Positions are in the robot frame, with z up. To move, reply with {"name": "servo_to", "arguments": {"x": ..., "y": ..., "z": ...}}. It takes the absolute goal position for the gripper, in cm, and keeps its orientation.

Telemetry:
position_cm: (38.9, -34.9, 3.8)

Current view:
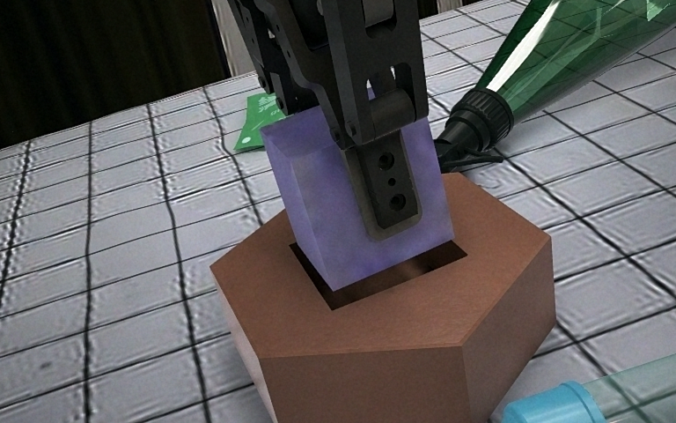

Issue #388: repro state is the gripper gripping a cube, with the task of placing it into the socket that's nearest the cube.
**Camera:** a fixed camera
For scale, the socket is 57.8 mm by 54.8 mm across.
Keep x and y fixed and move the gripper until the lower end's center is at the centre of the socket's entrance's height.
{"name": "servo_to", "arguments": {"x": 38.9, "y": -34.9, "z": 3.4}}

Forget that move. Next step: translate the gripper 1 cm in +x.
{"name": "servo_to", "arguments": {"x": 39.9, "y": -34.9, "z": 3.8}}
